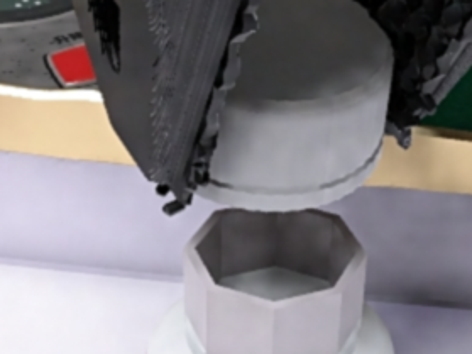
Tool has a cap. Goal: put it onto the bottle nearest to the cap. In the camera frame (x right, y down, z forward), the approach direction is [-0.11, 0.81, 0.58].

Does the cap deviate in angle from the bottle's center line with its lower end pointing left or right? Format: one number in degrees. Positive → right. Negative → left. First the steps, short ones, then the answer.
Lower end at (263, 136)
10 mm back along its center line: (269, 70)
If it were straight, that would be at (265, 66)
The difference has a component of 4.7 px right
At about 8.36 px/mm, that's 4.7 / 8.36 = 0.6 mm
Its upper end leans asin(0.6 / 10) = 3° that way, so its lower end points left
=> -3
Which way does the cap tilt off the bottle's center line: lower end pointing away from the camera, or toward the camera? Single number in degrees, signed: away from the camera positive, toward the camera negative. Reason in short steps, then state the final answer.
If it were straight, the cap would be seen about 58° from end-on
It's seen about 53° from end-on
Its upper end leans 58 - 53 = 5° toward the camera, so its lower end points away from the camera
=> +5
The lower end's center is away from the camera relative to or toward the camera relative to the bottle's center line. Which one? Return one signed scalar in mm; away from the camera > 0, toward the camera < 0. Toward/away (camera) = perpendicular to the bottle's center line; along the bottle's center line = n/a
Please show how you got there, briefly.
Lower end at (263, 136), bottle at (275, 250)
Gap along the axis ≈ 18.9 mm
Pushed straight on, it lands at (260, 255)
Its miss has a component of 5.9 px toward the camera
Scale that way ≈ 4.52 px/mm
Offset = 5.9 / 4.52 = 1.3 mm
=> -1.3
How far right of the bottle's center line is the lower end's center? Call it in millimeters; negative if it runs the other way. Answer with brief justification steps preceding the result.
Lower end at (263, 136), bottle at (275, 250)
Gap along the axis ≈ 18.9 mm
Pushed straight on, it lands at (260, 255)
Its miss has a component of 15.6 px left
Scale that way ≈ 7.5 px/mm
Offset = 15.6 / 7.5 = 2.1 mm
=> -2.1
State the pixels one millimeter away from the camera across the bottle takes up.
4.5
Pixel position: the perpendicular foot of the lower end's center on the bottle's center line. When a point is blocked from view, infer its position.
(280, 131)
